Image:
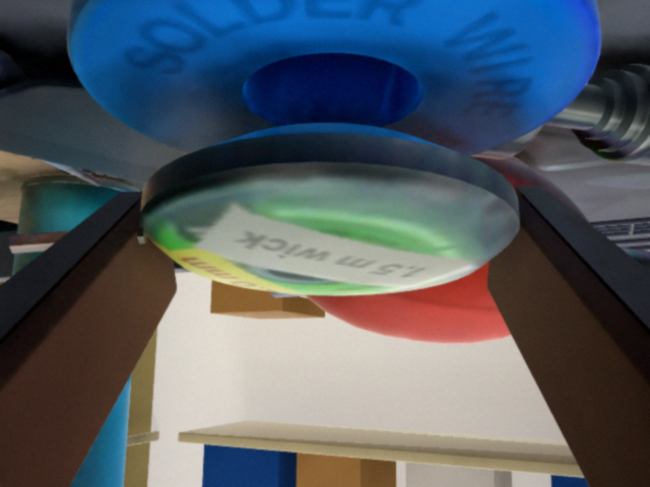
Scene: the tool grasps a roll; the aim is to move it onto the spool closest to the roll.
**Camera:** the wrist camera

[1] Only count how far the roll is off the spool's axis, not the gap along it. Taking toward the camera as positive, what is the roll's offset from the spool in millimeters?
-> -13 mm
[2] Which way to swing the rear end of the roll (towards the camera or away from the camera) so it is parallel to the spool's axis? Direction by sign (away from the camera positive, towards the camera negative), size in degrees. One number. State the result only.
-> +6
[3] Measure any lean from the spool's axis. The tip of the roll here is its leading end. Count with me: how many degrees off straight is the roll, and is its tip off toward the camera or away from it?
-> 6 degrees, away from the camera.
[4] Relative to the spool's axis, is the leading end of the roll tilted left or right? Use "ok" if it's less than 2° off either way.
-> ok
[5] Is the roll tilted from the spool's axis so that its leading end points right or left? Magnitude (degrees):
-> 0°
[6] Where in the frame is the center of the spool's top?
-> x=332, y=99
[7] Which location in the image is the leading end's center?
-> x=329, y=185
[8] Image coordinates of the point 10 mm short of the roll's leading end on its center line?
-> x=328, y=255
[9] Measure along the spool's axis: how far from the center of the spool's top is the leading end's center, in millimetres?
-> 6 mm
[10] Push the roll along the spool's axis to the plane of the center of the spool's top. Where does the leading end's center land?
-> x=329, y=141
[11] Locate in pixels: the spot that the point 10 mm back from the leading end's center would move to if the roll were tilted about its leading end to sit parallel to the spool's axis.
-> x=329, y=257
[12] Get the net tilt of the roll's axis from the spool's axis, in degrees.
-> 6°
